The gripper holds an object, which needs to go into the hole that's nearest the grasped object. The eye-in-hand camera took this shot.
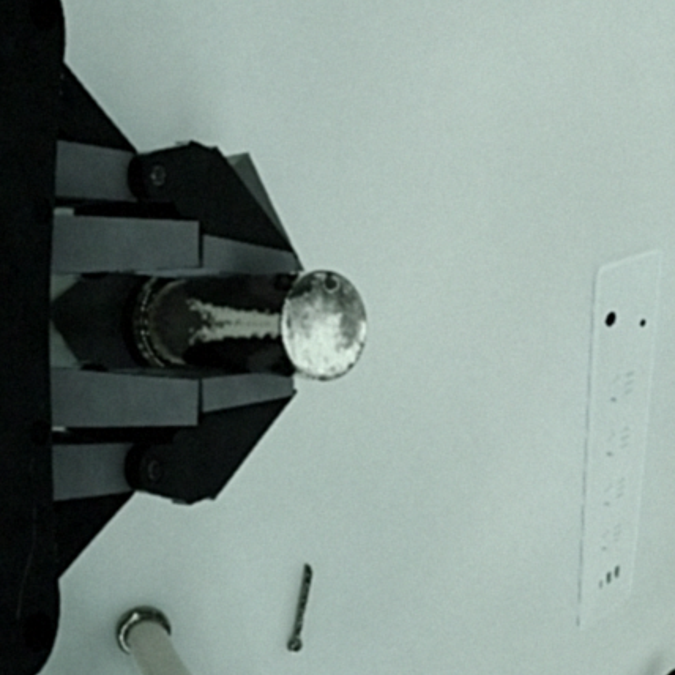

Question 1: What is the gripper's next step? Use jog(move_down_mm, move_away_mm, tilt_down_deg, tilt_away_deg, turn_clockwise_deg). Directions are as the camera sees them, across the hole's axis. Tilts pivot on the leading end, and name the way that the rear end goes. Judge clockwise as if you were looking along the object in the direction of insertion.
jog(0.4, -1.0, 3, 4, 0)
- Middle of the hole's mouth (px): x=169, y=322
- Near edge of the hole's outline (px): x=122, y=314
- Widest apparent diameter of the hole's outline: 111 px
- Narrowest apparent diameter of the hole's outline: 92 px
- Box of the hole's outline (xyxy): [122, 267, 213, 377]
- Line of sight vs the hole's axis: 28°
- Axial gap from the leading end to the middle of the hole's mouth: 1.6 mm
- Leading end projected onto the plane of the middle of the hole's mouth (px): x=173, y=321
